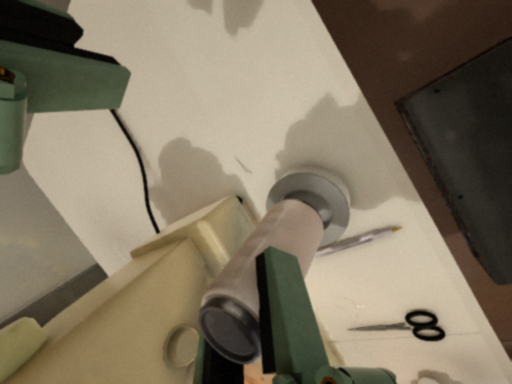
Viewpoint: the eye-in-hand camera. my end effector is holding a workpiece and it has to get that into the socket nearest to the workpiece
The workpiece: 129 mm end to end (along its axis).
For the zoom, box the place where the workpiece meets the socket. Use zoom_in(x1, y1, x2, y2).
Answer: zoom_in(130, 90, 400, 360)
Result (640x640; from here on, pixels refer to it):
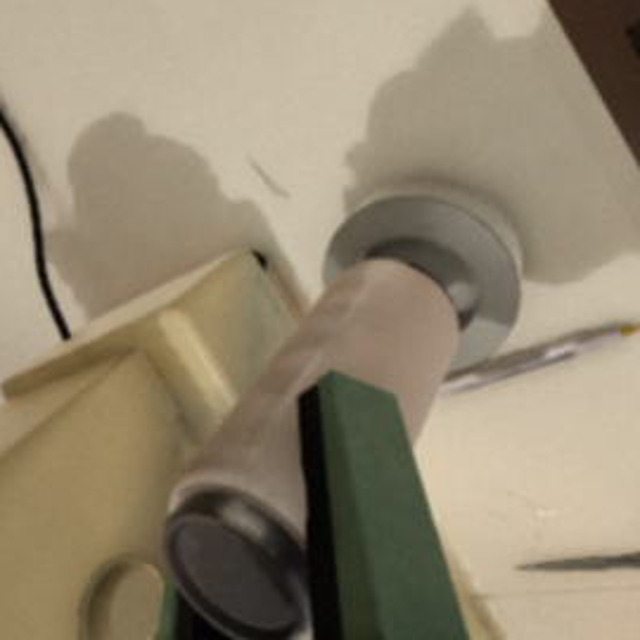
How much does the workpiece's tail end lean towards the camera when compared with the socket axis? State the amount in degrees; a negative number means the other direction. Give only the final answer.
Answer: 2.1
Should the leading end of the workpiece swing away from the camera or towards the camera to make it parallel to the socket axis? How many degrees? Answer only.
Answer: Towards, 2.1 deg
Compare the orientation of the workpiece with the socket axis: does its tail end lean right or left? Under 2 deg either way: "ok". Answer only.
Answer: Left
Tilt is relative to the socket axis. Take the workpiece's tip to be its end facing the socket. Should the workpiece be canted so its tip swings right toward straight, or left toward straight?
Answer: Left
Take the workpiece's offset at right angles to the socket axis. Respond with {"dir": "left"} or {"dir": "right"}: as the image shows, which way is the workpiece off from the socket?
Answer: {"dir": "left"}
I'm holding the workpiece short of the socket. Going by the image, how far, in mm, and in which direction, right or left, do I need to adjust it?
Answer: 4.2 mm, right
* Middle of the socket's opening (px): [413, 290]
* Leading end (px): [393, 311]
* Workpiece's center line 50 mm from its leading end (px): [354, 375]
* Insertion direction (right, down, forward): [0.39, -0.36, 0.85]
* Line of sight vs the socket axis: 28.9 deg
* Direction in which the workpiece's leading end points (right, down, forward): [0.42, -0.31, 0.85]
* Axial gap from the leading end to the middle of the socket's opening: 24.1 mm
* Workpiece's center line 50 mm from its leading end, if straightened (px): [358, 382]
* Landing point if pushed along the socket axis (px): [405, 286]
